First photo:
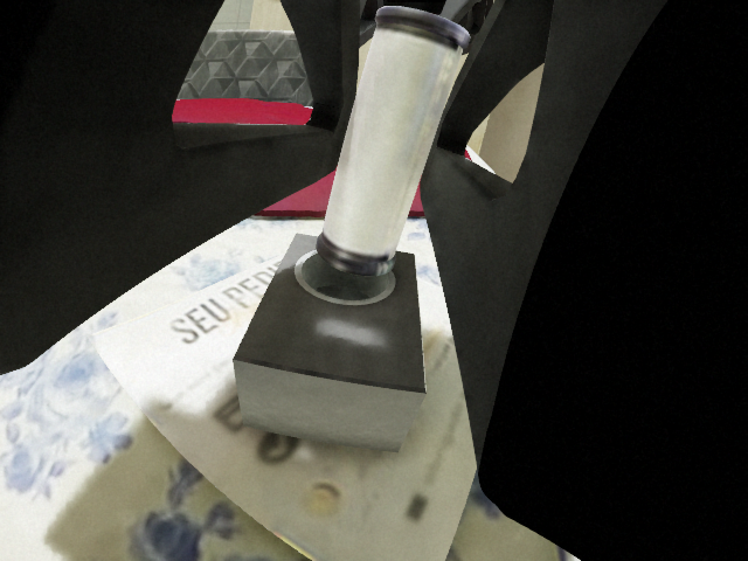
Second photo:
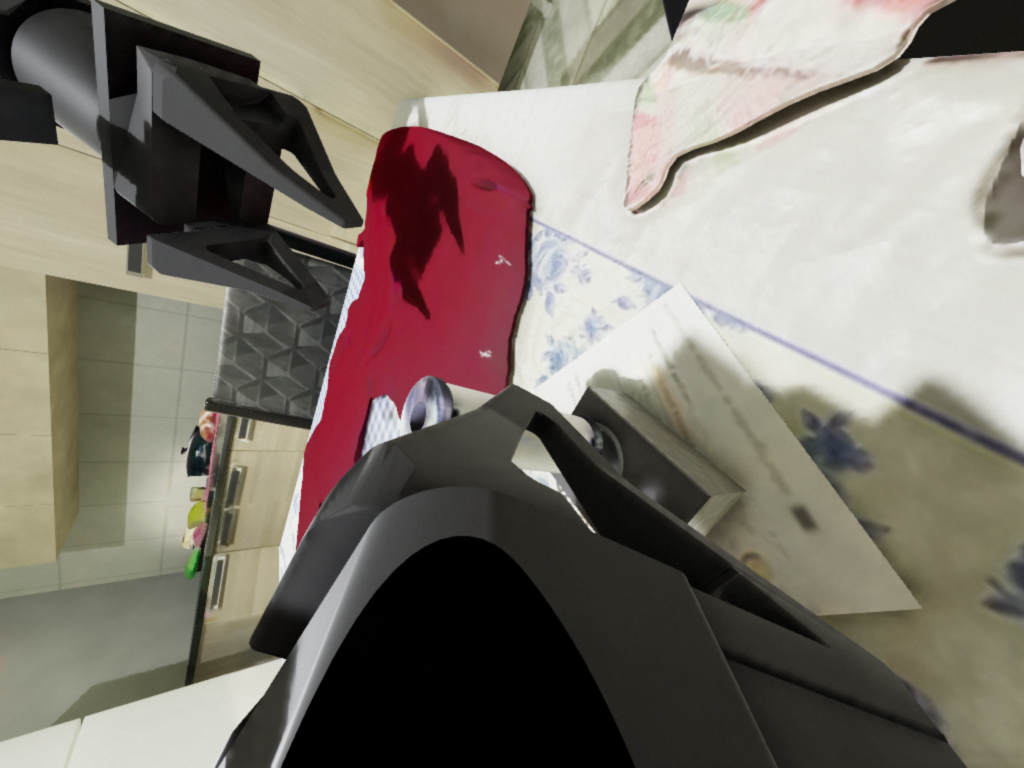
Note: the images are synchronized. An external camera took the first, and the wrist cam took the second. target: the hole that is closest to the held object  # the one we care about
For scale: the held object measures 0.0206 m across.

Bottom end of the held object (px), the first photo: [354, 255]
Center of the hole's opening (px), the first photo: [345, 272]
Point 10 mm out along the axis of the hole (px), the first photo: [351, 237]
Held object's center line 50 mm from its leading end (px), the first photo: [413, 58]
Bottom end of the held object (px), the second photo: [578, 445]
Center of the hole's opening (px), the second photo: [590, 459]
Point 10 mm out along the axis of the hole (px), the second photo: [570, 460]
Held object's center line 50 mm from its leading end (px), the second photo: [451, 423]
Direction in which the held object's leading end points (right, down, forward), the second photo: [0.76, 0.22, 0.61]
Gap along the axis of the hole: 0.24 cm
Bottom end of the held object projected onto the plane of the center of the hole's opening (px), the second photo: [583, 445]
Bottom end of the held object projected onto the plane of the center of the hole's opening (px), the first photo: [353, 263]
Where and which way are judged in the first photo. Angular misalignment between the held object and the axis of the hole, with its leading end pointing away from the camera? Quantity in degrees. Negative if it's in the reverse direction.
-3
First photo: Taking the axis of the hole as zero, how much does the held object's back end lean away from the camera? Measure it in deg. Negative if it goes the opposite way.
3
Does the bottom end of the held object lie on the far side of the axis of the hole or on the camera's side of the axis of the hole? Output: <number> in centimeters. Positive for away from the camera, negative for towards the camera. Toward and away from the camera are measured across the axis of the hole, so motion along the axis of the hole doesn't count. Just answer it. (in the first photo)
0.52
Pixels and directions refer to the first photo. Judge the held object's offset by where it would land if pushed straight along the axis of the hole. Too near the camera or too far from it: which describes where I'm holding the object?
Too far from it.
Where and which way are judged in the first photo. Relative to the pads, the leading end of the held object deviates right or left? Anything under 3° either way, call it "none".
none
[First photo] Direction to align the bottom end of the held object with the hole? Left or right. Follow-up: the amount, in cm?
Left, 0.16 cm
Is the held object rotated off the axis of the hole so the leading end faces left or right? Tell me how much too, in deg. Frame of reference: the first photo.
Left, 5°
